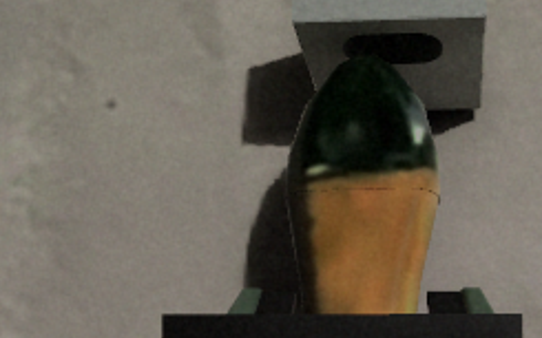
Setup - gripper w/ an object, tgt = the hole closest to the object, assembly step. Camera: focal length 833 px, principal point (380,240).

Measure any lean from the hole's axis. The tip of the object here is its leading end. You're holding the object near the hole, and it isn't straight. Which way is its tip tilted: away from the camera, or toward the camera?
away
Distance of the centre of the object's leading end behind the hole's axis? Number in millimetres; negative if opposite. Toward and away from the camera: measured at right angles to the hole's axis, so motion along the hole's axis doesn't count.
1.5
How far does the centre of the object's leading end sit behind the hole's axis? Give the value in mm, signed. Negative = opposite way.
1.5
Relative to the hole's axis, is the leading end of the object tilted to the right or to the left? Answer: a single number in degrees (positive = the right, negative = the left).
-1
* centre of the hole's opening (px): (392,49)
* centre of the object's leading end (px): (365,55)
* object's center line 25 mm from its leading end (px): (363,141)
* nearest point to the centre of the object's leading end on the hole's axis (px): (392,53)
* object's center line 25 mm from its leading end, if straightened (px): (362,144)
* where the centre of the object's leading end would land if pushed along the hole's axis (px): (365,51)
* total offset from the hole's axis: 7.1 mm
